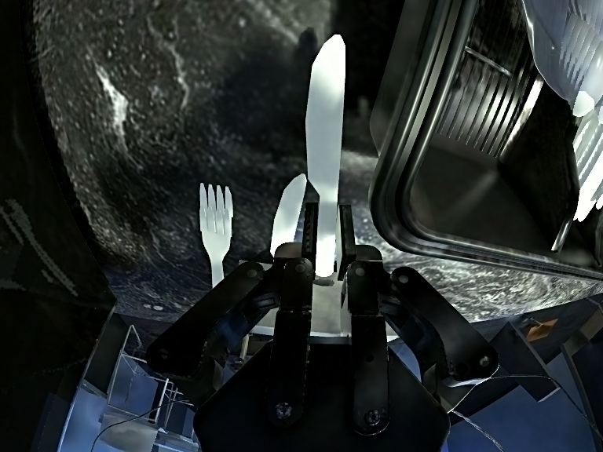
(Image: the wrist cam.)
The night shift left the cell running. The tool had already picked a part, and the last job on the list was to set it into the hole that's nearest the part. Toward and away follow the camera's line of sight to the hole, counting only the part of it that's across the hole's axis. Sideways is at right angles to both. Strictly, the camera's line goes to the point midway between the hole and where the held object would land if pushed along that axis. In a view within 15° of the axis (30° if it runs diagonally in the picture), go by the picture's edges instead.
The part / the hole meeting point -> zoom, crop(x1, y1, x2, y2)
crop(290, 210, 390, 310)
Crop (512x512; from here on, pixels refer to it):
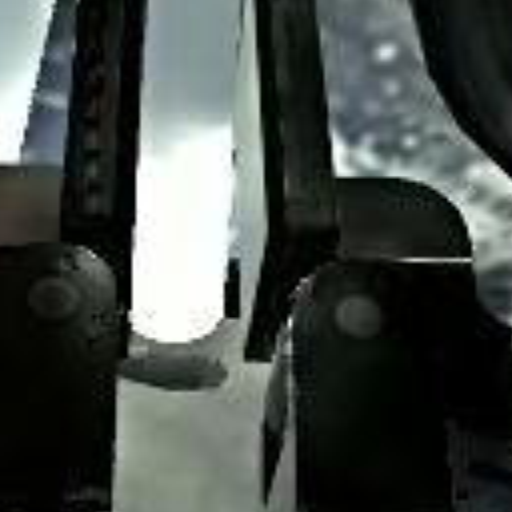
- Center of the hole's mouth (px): (169, 370)
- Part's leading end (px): (173, 338)
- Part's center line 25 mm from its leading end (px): (177, 215)
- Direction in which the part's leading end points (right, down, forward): [0.04, 0.73, 0.68]
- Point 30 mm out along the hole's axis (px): (221, 282)
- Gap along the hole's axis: 11 mm
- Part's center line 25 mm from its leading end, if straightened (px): (218, 258)
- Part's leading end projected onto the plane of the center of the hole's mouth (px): (157, 367)
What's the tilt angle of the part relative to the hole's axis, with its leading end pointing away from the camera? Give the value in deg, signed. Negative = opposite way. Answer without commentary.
-7
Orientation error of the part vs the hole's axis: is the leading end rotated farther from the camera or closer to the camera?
Closer
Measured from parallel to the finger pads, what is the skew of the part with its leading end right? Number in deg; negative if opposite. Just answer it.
1
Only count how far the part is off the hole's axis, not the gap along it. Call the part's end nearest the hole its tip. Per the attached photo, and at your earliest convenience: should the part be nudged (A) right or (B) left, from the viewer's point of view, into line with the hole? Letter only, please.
A
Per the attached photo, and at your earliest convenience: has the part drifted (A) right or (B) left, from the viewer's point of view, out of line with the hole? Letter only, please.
B
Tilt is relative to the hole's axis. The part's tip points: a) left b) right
b
